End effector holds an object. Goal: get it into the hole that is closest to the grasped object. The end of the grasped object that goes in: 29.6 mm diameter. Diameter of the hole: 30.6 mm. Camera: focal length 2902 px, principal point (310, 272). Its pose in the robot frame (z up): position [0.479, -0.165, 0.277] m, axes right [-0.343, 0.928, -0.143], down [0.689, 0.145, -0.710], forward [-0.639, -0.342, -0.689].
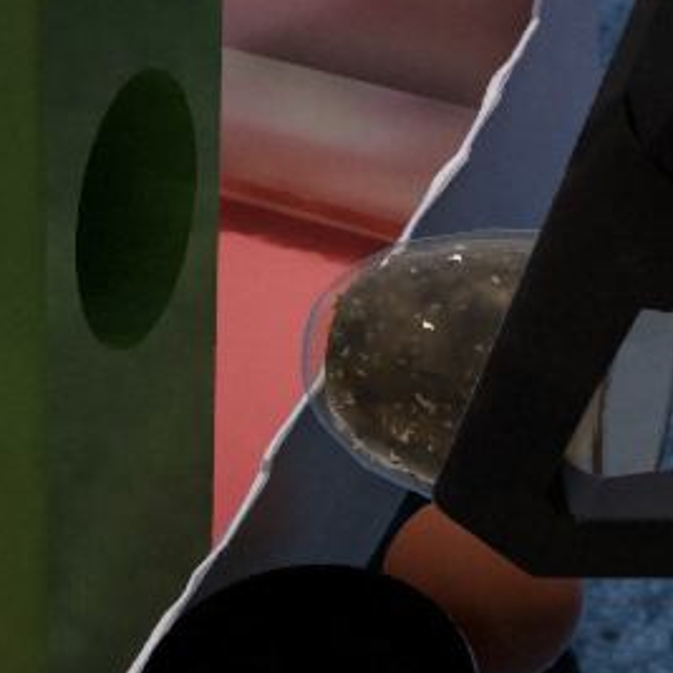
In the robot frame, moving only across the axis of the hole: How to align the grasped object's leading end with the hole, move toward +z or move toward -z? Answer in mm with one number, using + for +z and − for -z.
8.0
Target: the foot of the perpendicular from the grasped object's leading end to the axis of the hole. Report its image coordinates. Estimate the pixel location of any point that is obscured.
(336, 239)
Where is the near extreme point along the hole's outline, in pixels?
(79, 197)
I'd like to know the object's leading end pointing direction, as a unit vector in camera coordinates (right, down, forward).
[-0.93, -0.13, 0.35]
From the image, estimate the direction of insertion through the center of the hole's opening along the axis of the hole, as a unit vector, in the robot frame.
[0.00, -1.00, 0.00]
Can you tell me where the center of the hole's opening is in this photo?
(138, 209)
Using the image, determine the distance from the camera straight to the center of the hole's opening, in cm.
31.1 cm
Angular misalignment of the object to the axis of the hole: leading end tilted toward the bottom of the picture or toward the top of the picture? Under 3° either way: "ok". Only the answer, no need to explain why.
ok
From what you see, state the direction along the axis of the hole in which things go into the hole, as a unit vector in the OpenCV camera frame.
[-0.93, -0.14, 0.34]
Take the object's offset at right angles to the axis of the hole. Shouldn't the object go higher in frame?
Yes
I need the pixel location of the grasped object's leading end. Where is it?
(321, 345)
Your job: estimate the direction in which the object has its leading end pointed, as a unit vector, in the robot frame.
[0.01, -1.00, -0.02]
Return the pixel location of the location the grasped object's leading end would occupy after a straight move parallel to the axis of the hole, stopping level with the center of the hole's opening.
(124, 313)
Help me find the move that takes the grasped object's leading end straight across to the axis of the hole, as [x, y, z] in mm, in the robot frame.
[-7.9, 0.0, 8.0]
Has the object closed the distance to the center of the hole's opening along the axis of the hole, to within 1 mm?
no
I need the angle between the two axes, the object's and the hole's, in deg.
1°
